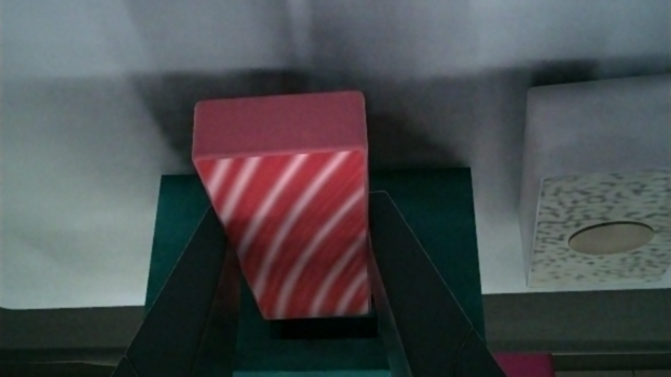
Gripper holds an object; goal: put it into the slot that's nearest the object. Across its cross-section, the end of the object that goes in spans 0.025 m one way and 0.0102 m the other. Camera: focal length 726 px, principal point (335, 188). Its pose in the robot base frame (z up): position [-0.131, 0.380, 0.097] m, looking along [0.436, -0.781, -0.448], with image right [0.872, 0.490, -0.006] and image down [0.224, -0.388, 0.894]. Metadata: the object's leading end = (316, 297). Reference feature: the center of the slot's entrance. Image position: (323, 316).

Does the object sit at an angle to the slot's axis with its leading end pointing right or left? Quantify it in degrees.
left, 1°
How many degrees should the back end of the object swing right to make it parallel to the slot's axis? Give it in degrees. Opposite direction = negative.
-1
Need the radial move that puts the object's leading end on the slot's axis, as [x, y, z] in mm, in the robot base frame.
[1.0, 0.7, 3.0]
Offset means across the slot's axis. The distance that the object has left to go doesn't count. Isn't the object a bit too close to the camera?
No
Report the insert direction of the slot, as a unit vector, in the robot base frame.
[0.55, -0.84, 0.00]
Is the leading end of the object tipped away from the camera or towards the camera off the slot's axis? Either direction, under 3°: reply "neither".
neither
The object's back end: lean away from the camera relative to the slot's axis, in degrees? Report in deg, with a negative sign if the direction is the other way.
1
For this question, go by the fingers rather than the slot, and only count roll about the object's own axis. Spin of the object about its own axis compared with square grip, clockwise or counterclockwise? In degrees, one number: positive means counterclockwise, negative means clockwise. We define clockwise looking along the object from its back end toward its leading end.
-1
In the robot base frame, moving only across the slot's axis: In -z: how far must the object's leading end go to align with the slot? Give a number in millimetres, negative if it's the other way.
-3.0
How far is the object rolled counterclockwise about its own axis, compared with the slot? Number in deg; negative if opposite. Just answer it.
3
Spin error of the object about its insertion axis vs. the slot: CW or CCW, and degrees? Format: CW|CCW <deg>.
CCW 3
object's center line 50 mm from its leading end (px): (295, 201)
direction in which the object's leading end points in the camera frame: [0.05, 0.47, 0.88]
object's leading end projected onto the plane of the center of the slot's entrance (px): (318, 304)
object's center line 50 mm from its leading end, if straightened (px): (291, 206)
